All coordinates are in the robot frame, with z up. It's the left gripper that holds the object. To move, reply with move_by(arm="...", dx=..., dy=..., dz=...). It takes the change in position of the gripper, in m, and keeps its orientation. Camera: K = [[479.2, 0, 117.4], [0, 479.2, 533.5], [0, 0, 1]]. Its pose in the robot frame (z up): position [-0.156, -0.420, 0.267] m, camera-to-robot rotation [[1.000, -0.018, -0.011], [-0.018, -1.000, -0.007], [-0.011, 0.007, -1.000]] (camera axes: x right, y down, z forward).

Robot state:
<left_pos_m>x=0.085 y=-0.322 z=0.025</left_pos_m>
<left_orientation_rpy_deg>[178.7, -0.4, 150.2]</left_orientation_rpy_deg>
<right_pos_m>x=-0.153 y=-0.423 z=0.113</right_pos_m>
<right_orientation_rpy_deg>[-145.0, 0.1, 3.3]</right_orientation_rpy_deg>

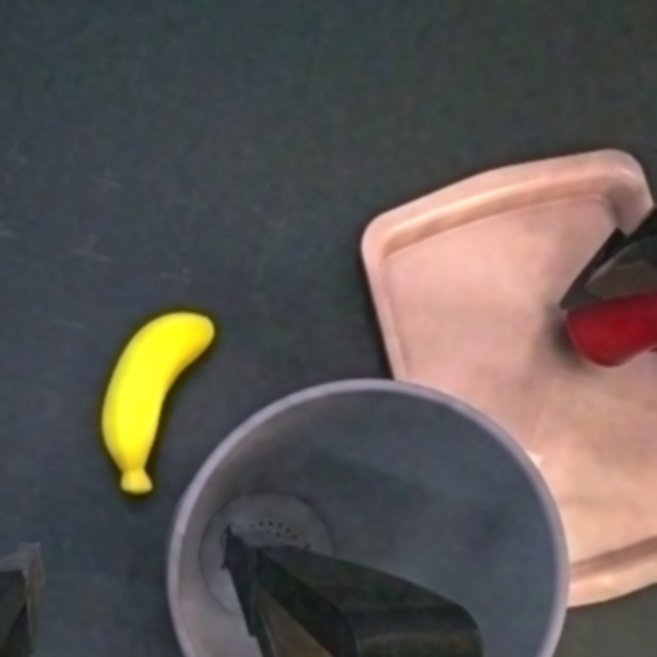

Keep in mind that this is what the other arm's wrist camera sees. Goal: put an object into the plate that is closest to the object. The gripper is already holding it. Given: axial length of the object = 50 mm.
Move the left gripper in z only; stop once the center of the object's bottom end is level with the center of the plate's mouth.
move_by(arm="left", dx=0.000, dy=0.000, dz=-0.006)
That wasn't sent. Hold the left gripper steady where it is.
move_by(arm="left", dx=0.000, dy=0.000, dz=0.000)
